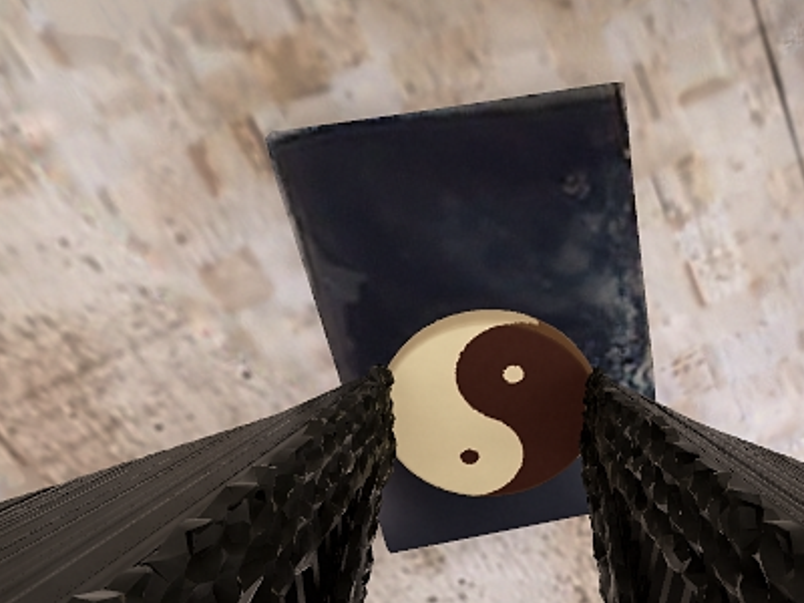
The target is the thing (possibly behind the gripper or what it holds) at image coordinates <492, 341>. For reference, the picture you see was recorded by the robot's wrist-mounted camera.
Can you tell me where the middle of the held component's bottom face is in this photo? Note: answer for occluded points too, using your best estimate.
[490, 403]
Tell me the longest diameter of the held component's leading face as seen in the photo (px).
216 px
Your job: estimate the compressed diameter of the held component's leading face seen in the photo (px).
176 px
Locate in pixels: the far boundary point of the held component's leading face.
[488, 487]
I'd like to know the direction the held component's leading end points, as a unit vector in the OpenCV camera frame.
[-0.08, -0.40, 0.91]
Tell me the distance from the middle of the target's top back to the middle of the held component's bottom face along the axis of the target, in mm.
34 mm
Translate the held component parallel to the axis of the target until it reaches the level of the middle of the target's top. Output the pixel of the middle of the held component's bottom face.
[492, 339]
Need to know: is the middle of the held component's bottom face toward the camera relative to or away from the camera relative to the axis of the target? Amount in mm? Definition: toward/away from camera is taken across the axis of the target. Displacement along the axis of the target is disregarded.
toward, 1 mm
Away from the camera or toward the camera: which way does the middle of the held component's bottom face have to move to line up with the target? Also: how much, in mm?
away, 1 mm
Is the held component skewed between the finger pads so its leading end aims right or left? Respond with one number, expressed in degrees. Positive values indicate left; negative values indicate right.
+0.3
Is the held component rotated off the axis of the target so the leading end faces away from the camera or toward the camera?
toward
